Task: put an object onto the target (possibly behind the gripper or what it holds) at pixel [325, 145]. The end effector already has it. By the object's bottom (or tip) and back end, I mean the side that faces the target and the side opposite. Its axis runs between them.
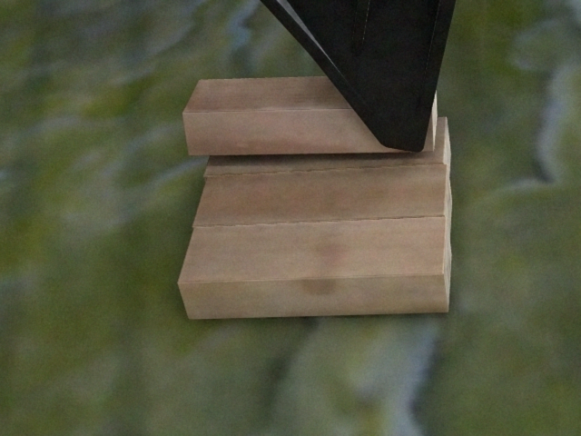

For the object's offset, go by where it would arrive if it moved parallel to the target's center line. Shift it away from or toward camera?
Away
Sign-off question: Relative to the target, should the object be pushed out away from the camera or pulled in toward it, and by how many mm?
Out away from the camera, 1 mm
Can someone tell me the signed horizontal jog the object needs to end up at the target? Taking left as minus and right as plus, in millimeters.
+3 mm
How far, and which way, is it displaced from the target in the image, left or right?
3 mm left
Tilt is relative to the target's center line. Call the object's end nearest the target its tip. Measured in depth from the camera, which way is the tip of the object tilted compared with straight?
Toward the camera
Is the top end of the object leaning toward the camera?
No
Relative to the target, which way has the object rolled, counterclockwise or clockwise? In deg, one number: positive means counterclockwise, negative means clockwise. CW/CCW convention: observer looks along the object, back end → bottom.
1
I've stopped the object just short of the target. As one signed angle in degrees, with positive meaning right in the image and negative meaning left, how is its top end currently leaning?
5°
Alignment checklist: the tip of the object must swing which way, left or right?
right
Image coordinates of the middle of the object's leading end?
(314, 136)
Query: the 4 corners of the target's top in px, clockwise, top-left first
(216, 129), (448, 115), (444, 163), (201, 176)
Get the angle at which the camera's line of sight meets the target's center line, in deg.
54°
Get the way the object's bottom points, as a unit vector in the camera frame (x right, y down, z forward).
[0.09, 0.86, 0.50]
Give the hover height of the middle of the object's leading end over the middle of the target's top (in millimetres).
5 mm
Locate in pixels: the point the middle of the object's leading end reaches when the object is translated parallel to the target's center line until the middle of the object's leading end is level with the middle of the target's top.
(316, 149)
